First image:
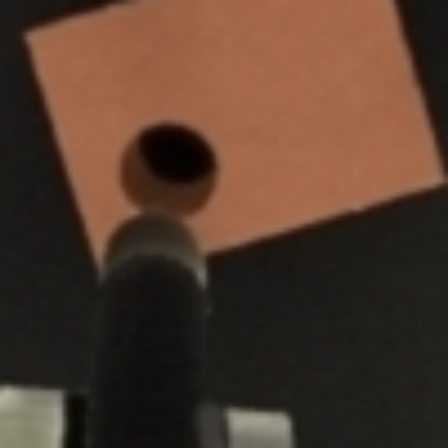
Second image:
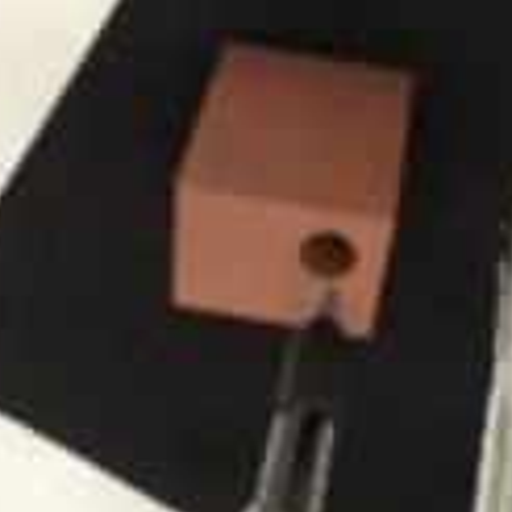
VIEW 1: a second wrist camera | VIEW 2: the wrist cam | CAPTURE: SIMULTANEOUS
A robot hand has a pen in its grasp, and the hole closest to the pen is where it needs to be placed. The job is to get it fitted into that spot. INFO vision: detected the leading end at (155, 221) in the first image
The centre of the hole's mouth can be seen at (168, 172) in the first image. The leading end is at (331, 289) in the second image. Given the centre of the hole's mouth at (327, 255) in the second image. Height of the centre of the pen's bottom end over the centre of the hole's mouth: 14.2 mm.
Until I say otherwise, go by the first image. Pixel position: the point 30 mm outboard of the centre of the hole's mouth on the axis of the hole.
(155, 203)
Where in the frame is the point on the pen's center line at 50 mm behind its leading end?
(149, 347)
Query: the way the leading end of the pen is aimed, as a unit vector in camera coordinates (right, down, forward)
[0.02, -0.21, 0.98]
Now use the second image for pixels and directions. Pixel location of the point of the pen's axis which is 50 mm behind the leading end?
(294, 470)
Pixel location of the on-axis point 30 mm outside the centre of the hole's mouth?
(308, 358)
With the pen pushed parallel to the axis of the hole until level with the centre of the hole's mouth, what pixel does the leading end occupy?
(339, 243)
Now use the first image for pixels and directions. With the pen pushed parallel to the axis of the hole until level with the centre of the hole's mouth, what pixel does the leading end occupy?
(161, 205)
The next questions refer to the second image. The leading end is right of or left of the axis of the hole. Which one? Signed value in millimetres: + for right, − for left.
+2
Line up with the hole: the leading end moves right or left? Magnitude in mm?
left, 2 mm
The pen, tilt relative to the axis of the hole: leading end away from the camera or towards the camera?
away
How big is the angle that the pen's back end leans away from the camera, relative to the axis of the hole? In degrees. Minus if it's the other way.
-5.4
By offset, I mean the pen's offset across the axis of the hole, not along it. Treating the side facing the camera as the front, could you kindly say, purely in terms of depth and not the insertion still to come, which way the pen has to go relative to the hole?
Toward the back
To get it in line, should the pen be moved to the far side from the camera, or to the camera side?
To the far side from the camera, 4 mm.
